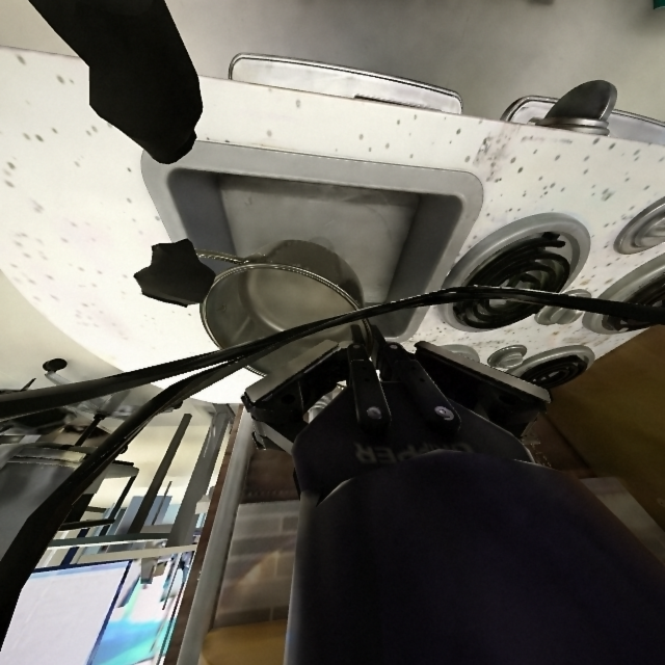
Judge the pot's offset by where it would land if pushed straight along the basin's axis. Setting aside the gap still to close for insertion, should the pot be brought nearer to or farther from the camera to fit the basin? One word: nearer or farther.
nearer
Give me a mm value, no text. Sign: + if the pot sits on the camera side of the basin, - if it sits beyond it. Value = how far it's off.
-13
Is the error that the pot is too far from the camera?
Yes
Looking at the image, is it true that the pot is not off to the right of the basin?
Yes
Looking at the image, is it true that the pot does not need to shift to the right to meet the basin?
No
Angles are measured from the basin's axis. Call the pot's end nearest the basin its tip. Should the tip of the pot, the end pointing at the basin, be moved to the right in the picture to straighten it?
No
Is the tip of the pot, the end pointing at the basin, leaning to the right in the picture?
Yes
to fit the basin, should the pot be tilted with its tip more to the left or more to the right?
left
